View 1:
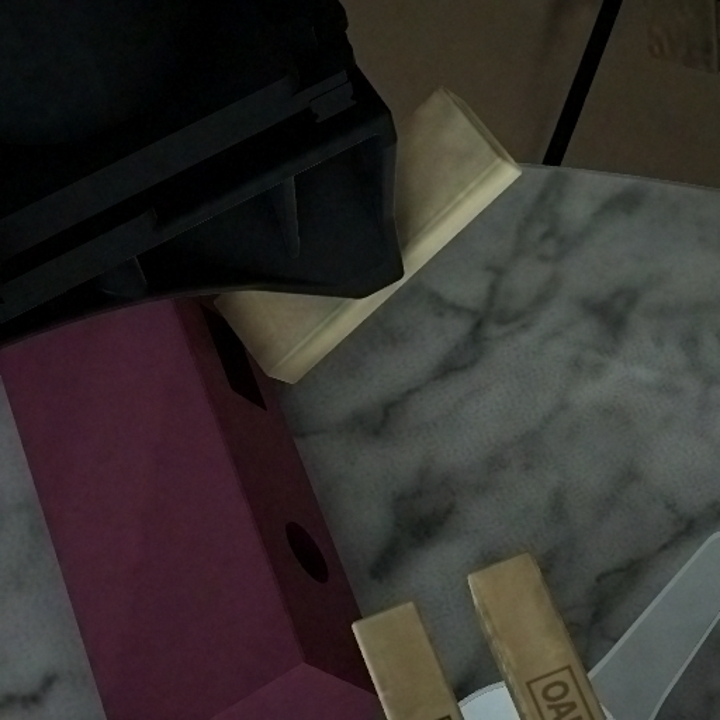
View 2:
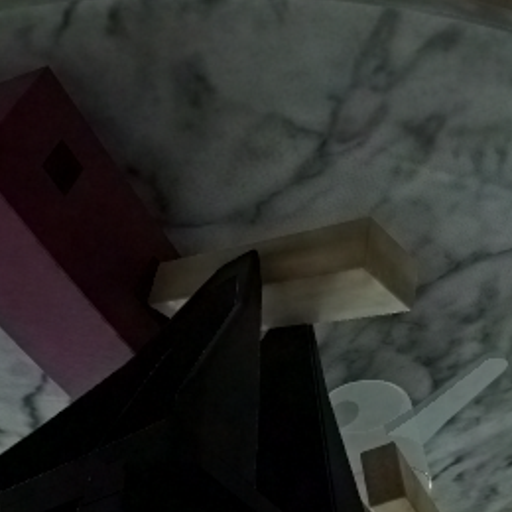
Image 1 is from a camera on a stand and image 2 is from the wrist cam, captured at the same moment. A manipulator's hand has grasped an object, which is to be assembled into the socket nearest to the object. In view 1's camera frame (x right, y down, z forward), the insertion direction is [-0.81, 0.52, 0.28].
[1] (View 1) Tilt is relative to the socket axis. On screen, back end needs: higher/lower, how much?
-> Lower, 9.3°
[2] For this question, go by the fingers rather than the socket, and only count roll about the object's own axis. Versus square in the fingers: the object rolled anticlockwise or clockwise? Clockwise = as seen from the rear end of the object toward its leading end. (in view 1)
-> anticlockwise
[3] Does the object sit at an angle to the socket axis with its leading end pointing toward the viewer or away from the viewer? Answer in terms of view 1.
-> toward
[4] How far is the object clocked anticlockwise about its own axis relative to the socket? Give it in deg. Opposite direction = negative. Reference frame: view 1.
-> 12.5
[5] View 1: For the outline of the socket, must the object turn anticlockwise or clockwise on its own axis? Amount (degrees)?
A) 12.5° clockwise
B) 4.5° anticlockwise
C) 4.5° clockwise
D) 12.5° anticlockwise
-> A
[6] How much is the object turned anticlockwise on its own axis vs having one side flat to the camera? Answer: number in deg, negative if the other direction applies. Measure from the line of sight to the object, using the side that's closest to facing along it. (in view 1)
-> -25.6
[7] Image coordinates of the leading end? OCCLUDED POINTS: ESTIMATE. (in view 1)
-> [252, 344]
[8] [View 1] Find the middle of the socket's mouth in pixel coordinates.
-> [233, 357]
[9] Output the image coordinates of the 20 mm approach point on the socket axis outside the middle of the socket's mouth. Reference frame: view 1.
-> [300, 312]
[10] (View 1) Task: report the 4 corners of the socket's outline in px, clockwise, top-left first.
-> [198, 302], [235, 325], [268, 412], [231, 389]
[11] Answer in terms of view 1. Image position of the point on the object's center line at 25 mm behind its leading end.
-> [327, 273]
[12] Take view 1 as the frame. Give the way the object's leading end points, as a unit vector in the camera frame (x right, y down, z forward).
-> [-0.72, 0.66, 0.22]
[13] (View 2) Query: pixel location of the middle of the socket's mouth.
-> [165, 301]
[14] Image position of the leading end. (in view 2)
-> [179, 301]
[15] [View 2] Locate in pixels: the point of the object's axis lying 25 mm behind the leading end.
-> [240, 291]
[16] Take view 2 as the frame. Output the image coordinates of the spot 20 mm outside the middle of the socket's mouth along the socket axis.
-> [217, 298]
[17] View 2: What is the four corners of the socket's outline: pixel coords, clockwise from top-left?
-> [153, 253], [194, 308], [177, 347], [132, 293]
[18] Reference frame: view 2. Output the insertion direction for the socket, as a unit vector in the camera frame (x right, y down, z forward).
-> [-0.88, 0.10, 0.46]
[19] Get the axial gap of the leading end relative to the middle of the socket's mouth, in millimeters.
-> 5.8
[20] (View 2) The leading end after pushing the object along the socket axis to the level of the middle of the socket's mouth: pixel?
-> [165, 302]
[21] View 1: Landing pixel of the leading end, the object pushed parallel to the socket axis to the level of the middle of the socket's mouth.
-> [232, 356]
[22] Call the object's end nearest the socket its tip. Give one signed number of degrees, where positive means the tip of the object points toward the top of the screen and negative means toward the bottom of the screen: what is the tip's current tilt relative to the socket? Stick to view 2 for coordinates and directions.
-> -4.3
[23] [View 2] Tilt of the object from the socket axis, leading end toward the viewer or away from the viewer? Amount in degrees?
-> 8.9° away
